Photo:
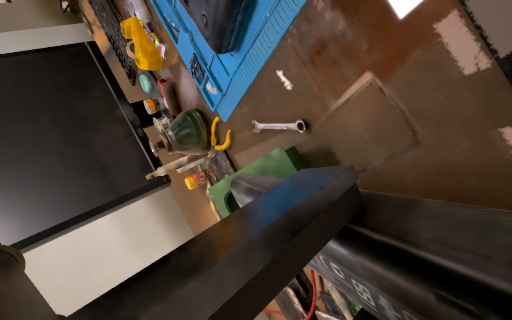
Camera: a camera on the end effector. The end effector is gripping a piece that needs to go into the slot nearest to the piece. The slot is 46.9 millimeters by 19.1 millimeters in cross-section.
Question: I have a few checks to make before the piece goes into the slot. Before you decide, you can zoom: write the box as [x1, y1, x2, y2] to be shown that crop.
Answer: [100, 20, 400, 320]
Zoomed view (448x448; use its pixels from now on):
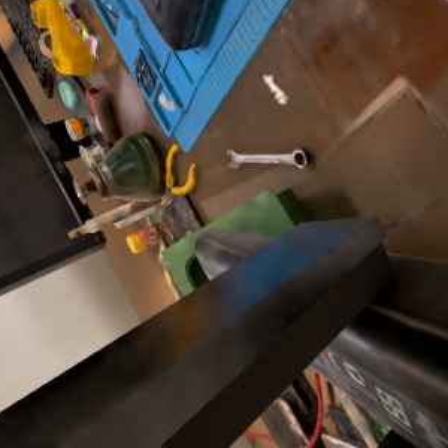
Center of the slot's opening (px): (212, 289)
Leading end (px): (220, 268)
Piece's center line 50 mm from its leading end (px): (253, 284)
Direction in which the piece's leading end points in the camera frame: [-0.33, 0.01, 0.95]
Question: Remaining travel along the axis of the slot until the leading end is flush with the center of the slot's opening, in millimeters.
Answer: Unclear when looking along the axis: probably 4 to 28 mm. A side view would help.
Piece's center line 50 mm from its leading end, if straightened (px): (219, 266)
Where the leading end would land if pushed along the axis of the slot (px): (220, 268)
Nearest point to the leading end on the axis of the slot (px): (211, 290)
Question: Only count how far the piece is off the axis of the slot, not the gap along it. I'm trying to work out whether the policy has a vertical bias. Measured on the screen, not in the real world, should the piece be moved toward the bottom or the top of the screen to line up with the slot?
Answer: Bottom
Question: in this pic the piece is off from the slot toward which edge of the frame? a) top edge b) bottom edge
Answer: a
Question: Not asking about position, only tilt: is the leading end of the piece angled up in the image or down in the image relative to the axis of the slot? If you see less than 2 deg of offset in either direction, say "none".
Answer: Up
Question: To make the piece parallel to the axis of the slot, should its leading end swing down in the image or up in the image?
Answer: Down
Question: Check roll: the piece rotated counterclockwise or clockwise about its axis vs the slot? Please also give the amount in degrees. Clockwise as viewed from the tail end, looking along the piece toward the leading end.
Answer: 0 deg
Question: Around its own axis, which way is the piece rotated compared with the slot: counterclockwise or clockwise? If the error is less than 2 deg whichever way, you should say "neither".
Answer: neither
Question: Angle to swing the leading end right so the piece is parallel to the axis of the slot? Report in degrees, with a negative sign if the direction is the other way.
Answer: +18
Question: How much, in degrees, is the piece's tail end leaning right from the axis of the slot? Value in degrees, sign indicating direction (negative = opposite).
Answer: +18
